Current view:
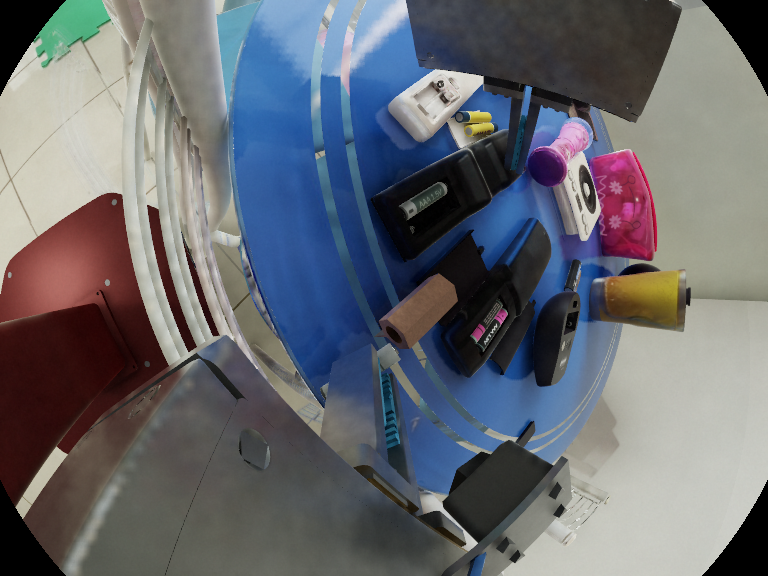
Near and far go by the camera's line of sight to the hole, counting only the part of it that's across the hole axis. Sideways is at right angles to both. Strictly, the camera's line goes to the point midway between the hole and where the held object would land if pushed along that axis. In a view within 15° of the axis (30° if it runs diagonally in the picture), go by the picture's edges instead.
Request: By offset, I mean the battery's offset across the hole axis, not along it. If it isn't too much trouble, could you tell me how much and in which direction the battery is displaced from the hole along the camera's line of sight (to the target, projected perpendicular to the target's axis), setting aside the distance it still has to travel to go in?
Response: 4.4 mm toward the camera

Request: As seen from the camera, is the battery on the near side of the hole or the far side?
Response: near

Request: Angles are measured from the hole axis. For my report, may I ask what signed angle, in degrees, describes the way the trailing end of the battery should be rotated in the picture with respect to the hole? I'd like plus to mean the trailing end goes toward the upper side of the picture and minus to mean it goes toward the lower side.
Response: -9.0°

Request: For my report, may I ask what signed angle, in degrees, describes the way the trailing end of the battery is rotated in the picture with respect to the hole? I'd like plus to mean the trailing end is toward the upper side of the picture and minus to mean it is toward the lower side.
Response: +9.0°

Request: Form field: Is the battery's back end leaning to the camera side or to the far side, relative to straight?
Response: The back end leans 19.0° to the far side.

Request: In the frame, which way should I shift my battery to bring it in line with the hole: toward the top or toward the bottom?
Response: top

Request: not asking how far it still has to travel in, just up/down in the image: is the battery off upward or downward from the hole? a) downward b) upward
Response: a

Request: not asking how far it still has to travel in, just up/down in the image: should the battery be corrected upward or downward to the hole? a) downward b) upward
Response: b
